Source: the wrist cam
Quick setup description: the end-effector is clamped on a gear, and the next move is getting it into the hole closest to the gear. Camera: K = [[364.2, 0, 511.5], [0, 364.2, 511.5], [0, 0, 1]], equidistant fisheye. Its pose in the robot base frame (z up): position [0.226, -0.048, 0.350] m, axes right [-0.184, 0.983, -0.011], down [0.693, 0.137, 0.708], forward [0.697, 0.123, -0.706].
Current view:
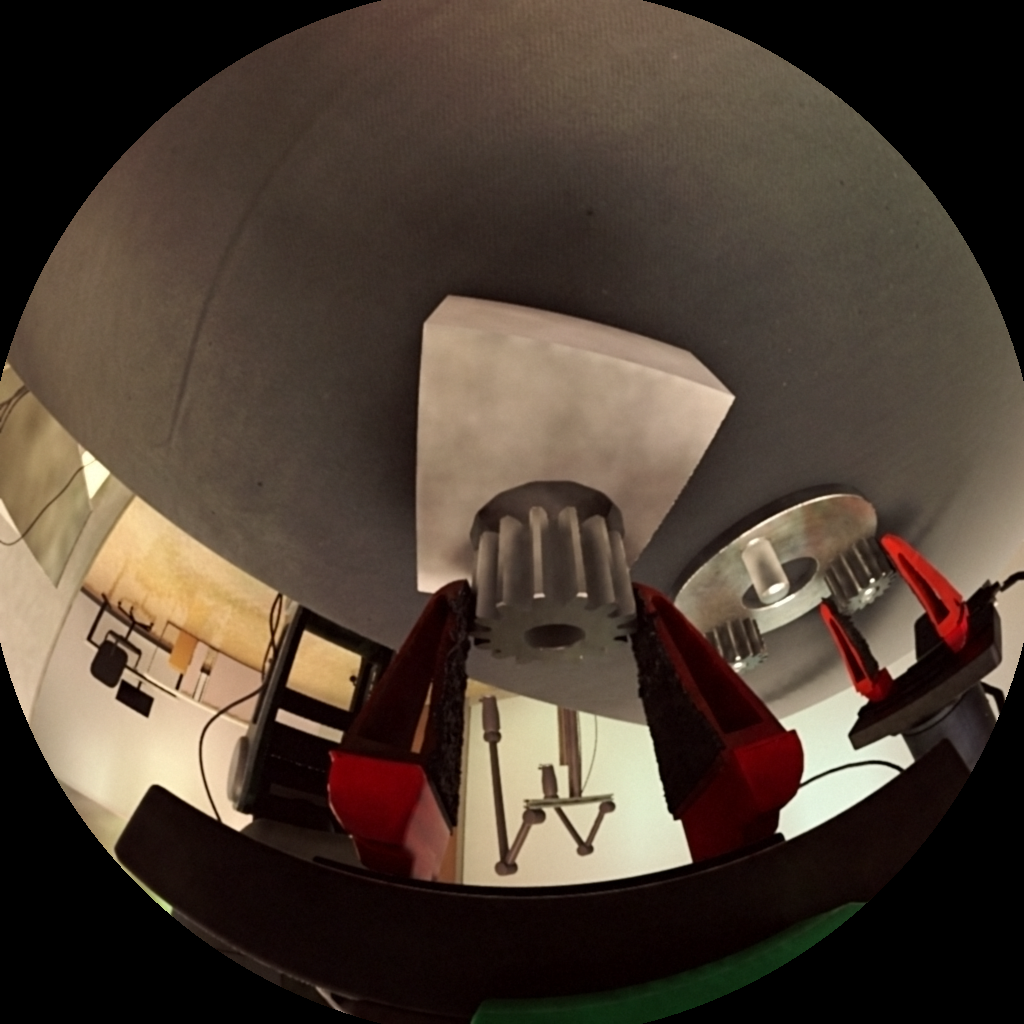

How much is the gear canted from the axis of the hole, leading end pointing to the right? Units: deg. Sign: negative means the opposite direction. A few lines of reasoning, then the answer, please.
Leading end at [549, 557]
20 mm back along its center line: [552, 619]
If it were straight, that would be at [553, 619]
The difference has a component of 0.6 px to the left
At about 3.95 px/mm, that's 0.6 / 3.95 = 0.2 mm
Its back end leans asin(0.2 / 20) = 1° that way, so its leading end points to the right
So: 1
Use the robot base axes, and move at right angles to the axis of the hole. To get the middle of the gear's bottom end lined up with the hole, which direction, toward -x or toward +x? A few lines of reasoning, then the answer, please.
Move to the right ≈ 0.0 mm, along [-0.30, 0.95, 0.00]
Move further from the camera ≈ -4.5 mm, along [0.95, 0.30, 0.00]
x: 0.0 × -0.3 + -4.5 × 0.95 = -4.3 mm
So: -x
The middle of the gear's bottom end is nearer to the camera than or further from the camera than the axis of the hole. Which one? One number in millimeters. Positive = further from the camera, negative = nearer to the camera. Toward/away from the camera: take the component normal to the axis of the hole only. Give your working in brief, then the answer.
Leading end at [549, 557], hole at [548, 539]
Gap along the axis ≈ 2.6 mm
Pushed straight in, it lands at [548, 549]
Its miss has a component of 10.1 px further from the camera
Scale that way ≈ 2.23 px/mm
Offset = 10.1 / 2.23 = 4.5 mm
So: 4.5
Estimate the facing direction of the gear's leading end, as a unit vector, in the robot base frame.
[-0.02, 0.00, -1.00]
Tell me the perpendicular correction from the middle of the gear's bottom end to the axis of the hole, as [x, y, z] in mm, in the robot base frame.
[-4.3, -1.4, 0.0]
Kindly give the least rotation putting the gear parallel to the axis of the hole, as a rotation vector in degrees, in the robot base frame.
[0, -1, 0]
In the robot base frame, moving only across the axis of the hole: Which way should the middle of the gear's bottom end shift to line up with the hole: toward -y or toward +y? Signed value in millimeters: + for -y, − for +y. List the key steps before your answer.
Move to the right ≈ 0.0 mm, along [-0.30, 0.95, 0.00]
Move further from the camera ≈ -4.5 mm, along [0.95, 0.30, 0.00]
y: 0.0 × 0.95 + -4.5 × 0.3 = -1.3 mm
So: 1.3
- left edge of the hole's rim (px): [471, 545]
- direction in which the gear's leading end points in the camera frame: [0.02, -0.72, 0.69]
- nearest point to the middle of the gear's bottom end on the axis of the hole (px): [548, 547]
